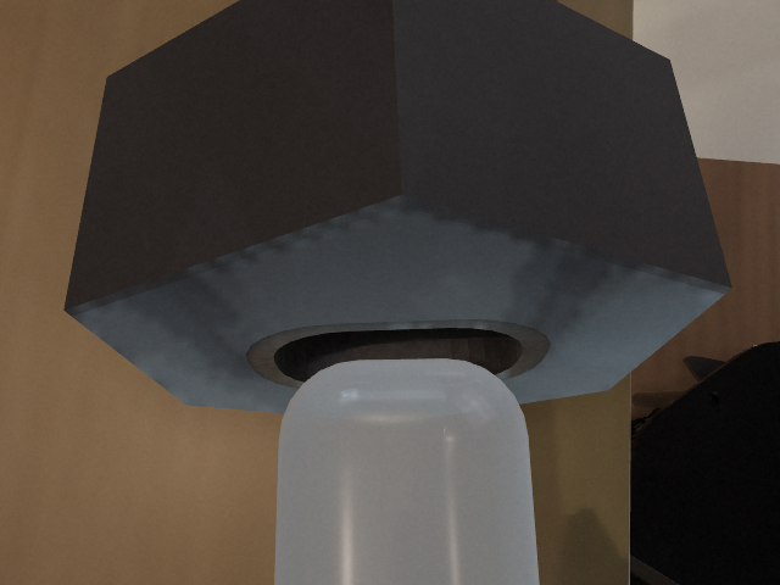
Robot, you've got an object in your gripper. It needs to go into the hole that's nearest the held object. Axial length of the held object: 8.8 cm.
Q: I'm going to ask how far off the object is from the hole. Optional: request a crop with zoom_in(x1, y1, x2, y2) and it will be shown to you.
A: zoom_in(120, 135, 570, 585)
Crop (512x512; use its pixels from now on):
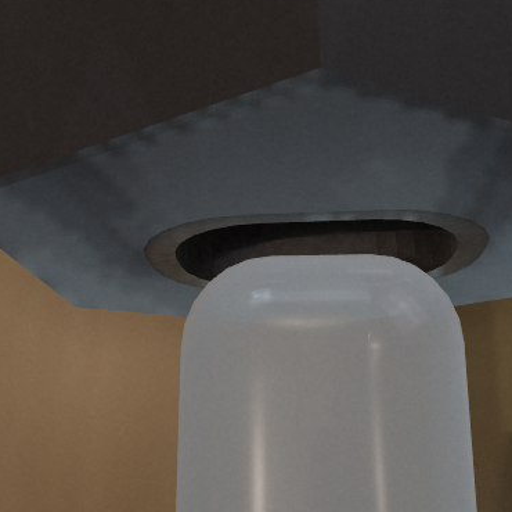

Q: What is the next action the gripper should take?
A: Swing the object's rear end 8 degrees to the near side, pivoting on its leading end. Move the object 2.0 mm to the far side. Then guide it straight in.
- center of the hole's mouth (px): [316, 257]
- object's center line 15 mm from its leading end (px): [322, 380]
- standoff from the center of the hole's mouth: 0.7 mm
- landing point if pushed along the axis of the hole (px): [319, 252]
